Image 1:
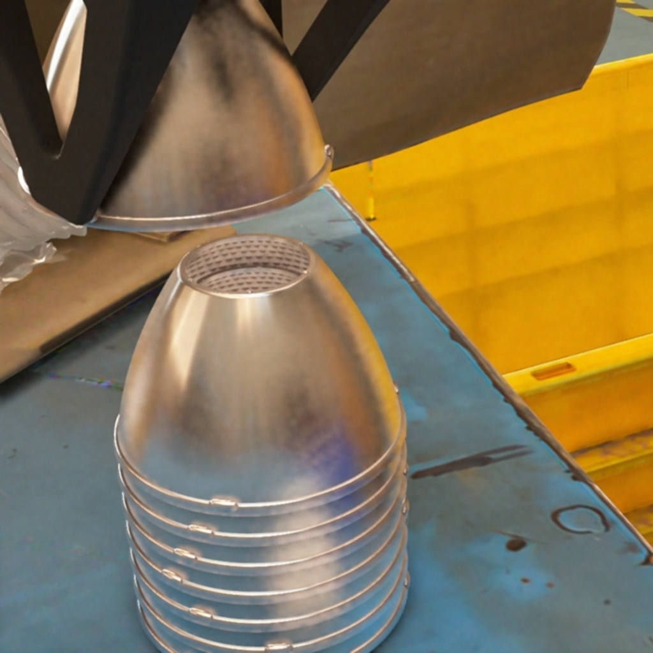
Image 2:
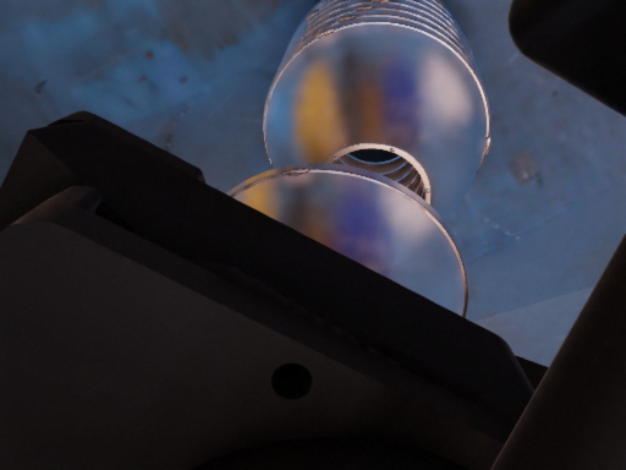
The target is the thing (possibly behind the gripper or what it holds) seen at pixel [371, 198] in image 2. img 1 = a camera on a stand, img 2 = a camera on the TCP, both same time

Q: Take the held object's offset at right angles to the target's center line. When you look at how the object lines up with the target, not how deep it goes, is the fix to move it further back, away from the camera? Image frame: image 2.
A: No
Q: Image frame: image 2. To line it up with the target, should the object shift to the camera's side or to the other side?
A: the camera's side
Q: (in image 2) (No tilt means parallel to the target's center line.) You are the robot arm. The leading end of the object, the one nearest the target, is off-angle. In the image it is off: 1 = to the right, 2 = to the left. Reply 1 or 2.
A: 1
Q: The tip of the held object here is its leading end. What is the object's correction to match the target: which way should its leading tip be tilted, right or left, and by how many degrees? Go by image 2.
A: Left, 2 degrees
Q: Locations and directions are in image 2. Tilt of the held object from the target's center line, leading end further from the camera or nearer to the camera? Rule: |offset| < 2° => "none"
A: none
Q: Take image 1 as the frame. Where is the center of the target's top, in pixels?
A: (247, 262)
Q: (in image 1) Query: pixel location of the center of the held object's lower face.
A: (176, 170)
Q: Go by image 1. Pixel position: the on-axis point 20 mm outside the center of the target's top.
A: (241, 180)
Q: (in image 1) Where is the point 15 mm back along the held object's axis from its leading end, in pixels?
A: (171, 106)
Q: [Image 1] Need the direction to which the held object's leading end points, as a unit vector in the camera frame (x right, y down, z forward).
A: [0.02, 0.88, 0.47]
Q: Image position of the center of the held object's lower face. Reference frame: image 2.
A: (325, 290)
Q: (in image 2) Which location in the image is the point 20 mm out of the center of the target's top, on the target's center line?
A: (368, 238)
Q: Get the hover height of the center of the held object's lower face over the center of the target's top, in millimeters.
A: 18.2
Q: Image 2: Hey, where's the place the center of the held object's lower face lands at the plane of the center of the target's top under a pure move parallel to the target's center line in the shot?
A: (331, 251)
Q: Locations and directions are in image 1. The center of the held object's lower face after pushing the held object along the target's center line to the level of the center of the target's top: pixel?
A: (183, 241)
